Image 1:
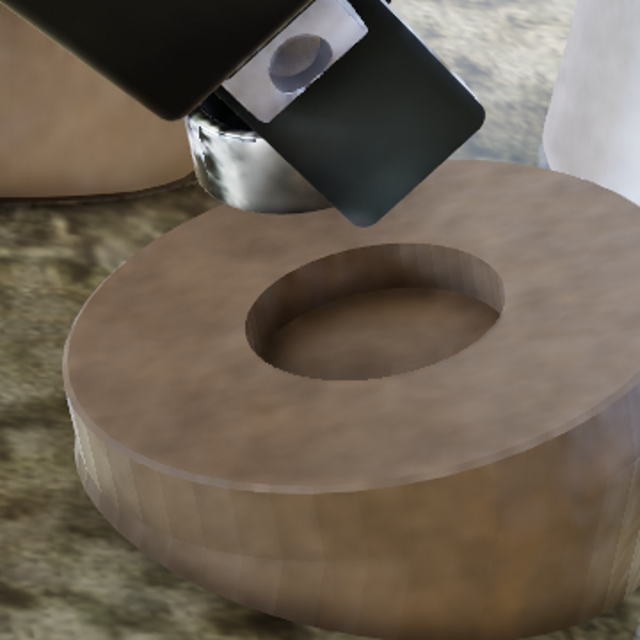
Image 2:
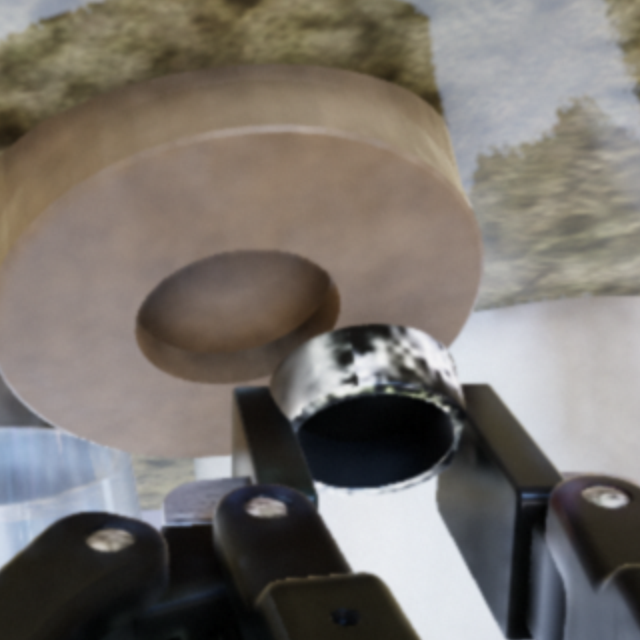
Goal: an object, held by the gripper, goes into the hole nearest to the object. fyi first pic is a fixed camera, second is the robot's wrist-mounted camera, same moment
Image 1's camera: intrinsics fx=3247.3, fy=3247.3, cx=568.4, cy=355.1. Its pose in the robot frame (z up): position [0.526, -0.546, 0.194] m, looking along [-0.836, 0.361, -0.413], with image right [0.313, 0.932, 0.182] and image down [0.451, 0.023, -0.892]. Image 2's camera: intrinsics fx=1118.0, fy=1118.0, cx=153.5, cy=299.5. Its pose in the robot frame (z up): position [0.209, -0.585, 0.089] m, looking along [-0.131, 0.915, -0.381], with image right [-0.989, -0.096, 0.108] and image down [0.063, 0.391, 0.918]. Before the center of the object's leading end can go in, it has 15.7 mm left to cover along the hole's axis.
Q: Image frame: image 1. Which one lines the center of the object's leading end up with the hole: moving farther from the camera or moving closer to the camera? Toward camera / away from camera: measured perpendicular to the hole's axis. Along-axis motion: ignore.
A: Closer
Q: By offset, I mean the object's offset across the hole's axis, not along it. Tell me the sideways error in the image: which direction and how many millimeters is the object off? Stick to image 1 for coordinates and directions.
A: Left, 5 mm
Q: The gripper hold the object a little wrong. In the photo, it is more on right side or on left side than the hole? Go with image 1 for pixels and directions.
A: Left side
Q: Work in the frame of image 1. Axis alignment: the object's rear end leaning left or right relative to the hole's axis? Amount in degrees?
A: 0°
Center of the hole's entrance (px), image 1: (375, 309)
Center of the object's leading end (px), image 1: (304, 152)
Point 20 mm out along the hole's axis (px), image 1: (351, 171)
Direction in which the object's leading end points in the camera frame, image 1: [0.10, 0.79, 0.60]
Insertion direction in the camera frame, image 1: [0.12, 0.85, 0.52]
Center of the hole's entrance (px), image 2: (237, 321)
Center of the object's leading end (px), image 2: (361, 383)
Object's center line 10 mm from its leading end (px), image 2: (371, 437)
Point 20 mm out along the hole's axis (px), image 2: (259, 423)
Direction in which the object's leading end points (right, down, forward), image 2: [-0.02, -0.74, 0.67]
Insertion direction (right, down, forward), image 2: [-0.11, -0.75, 0.65]
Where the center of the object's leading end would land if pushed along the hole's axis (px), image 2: (338, 305)
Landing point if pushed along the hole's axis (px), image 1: (323, 258)
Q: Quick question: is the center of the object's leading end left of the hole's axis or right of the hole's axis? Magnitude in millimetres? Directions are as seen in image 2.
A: Right, 16 mm
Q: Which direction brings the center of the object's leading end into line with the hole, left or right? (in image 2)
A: Left
